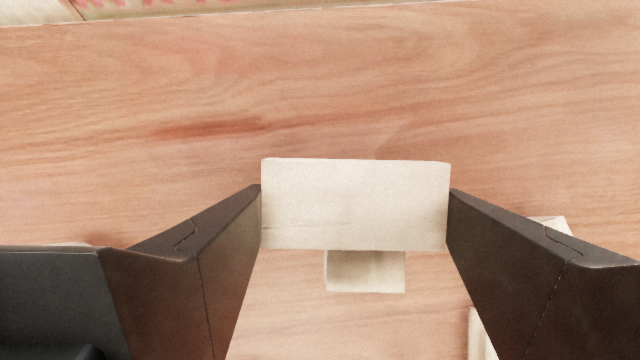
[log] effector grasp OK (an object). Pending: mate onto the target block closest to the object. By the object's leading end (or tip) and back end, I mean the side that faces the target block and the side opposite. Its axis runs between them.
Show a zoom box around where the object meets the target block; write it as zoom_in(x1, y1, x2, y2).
zoom_in(170, 20, 510, 360)
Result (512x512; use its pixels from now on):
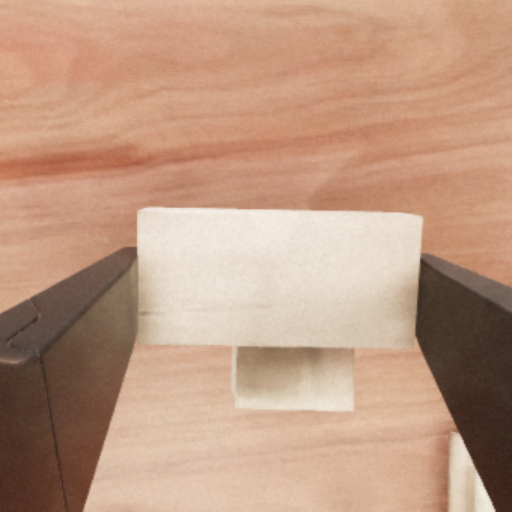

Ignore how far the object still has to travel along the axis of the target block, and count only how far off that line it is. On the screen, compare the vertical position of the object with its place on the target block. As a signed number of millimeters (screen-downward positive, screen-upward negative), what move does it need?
+19.7 mm

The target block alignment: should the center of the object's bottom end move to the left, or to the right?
Right

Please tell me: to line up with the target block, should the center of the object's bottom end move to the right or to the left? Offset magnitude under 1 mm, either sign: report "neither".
Right

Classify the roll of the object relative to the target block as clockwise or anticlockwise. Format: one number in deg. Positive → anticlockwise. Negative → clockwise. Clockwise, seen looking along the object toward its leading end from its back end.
0.1

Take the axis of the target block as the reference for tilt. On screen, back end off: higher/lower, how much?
Lower, 13.7°

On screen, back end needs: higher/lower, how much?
Higher, 13.7°

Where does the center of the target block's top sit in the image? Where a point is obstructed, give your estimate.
(295, 350)

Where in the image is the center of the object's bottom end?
(272, 269)

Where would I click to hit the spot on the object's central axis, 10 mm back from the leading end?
(276, 277)

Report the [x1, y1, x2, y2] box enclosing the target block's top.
[233, 289, 356, 413]

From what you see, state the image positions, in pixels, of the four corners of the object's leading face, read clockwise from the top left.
(147, 207), (399, 212), (392, 330), (147, 326)

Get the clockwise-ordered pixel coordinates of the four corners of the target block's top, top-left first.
(235, 289), (355, 291), (356, 413), (233, 411)

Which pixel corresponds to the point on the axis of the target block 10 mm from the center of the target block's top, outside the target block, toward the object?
(302, 354)

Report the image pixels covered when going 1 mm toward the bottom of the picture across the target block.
4.1

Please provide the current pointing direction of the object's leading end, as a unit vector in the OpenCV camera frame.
[-0.01, -0.12, 0.99]

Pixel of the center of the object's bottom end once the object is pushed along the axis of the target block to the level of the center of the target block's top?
(269, 271)
